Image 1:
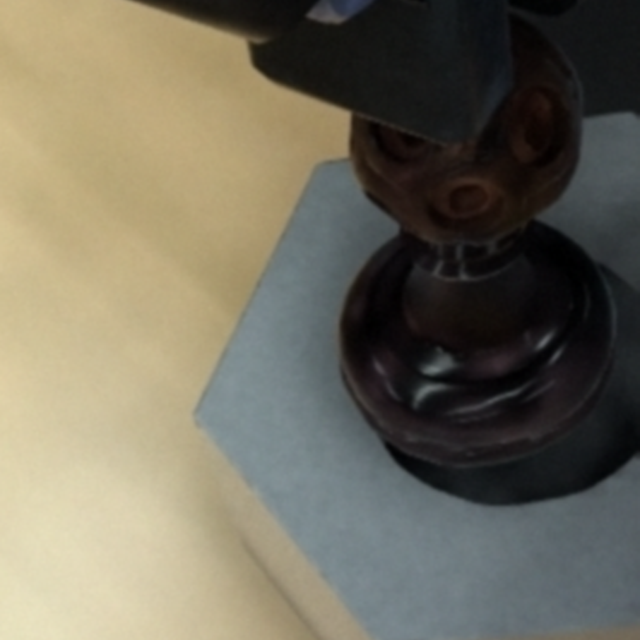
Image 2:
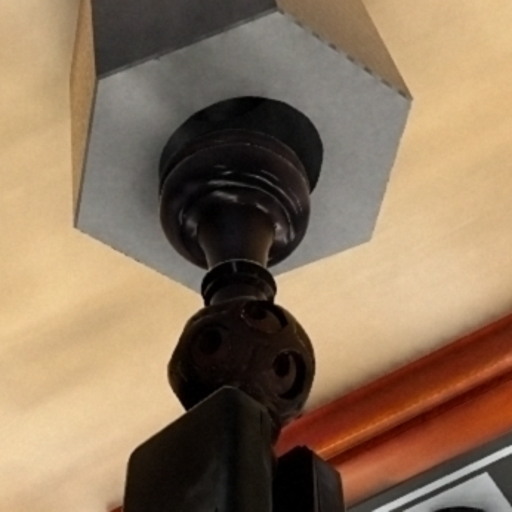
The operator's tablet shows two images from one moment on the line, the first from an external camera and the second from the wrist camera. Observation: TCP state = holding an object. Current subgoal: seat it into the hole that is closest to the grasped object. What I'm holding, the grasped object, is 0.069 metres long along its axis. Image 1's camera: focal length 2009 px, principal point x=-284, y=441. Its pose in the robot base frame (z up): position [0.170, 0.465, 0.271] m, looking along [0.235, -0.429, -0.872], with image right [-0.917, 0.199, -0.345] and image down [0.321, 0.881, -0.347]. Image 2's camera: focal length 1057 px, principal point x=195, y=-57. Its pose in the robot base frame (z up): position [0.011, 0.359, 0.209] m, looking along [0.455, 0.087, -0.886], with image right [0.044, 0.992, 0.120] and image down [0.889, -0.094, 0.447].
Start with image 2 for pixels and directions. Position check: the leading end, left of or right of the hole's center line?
left
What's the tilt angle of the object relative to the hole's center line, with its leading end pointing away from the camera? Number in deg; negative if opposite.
2
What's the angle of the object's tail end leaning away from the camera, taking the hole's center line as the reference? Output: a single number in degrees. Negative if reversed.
-2
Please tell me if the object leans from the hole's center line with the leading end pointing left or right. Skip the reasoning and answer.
right
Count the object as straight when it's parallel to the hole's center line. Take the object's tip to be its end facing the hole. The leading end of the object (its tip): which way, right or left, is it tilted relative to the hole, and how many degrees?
Right, 7°
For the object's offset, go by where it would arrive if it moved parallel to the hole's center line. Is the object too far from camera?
Yes
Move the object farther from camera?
No
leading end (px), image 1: x=475, y=358
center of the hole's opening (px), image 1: x=509, y=371
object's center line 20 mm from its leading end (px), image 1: x=466, y=260
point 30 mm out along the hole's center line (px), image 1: x=509, y=254
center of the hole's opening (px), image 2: x=242, y=166
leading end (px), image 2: x=233, y=186
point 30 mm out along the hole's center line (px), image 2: x=271, y=281
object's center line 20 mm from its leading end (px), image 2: x=236, y=261
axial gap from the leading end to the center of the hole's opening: 1.9 mm
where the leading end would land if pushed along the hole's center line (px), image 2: x=232, y=180
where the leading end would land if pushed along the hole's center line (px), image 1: x=475, y=364
